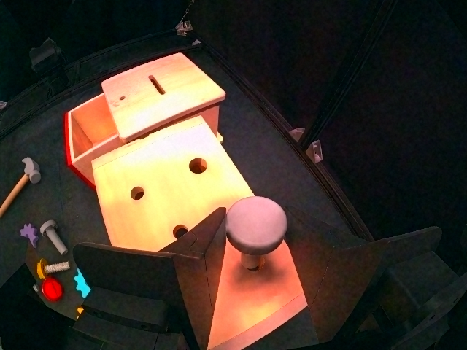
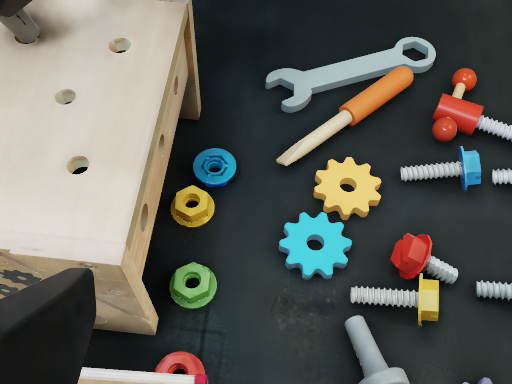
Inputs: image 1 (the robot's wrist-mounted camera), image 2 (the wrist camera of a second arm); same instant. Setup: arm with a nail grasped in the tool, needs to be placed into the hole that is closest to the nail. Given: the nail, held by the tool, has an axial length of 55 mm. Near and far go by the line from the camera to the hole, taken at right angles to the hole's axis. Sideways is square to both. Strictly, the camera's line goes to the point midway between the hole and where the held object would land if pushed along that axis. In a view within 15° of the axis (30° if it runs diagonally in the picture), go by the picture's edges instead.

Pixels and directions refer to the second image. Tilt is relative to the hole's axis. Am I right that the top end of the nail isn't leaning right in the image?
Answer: Yes
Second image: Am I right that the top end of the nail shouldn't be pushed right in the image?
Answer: No
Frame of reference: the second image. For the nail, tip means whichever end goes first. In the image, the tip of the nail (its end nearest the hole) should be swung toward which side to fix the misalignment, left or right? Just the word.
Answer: left
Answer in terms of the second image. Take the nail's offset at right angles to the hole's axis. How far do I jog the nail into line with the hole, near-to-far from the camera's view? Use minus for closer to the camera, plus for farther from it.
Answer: +4.1 mm
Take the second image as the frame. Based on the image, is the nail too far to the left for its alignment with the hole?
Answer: No
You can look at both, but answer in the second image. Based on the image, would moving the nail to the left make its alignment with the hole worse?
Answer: No
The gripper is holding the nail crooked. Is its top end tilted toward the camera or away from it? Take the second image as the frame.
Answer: toward
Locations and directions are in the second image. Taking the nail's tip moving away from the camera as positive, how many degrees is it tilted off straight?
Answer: 14°
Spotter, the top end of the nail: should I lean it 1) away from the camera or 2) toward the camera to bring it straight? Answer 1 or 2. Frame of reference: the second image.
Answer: 1
